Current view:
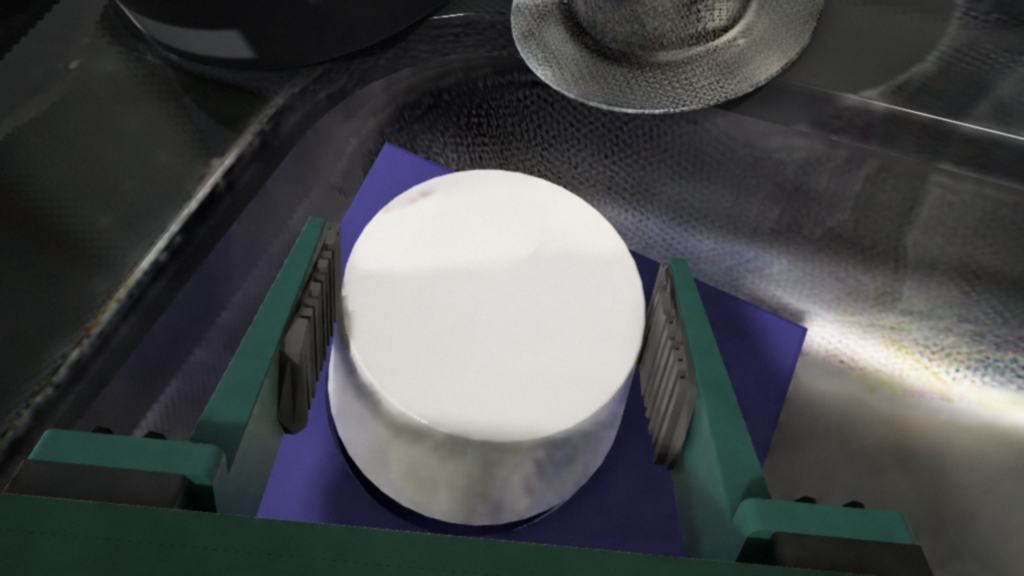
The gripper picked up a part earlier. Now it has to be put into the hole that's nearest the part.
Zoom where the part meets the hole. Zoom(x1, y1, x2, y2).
zoom(240, 0, 810, 570)
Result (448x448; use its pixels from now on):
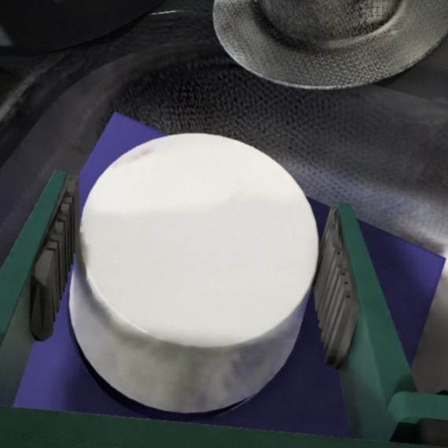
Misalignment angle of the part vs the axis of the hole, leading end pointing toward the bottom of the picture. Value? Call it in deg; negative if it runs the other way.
10
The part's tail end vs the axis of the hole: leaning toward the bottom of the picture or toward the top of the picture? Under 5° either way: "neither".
up
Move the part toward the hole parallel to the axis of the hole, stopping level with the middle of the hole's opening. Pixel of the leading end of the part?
[186, 301]
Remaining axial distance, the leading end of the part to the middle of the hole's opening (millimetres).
Hard to tell when looking along the axis: roughly 7 to 32 mm. A side view would help.
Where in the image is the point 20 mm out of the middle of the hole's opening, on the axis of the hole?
[186, 290]
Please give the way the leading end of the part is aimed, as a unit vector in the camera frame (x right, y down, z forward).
[-0.12, 0.46, 0.88]
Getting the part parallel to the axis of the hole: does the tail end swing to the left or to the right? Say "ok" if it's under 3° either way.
ok
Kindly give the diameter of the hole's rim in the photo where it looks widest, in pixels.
229 px
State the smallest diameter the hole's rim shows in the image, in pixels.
225 px
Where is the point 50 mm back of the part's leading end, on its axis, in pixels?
[201, 230]
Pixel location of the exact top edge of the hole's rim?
[184, 195]
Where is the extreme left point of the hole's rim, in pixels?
[66, 300]
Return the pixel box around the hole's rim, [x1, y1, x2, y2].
[67, 195, 295, 421]
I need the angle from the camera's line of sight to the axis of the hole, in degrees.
11°
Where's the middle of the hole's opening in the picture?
[183, 302]
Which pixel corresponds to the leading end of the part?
[187, 295]
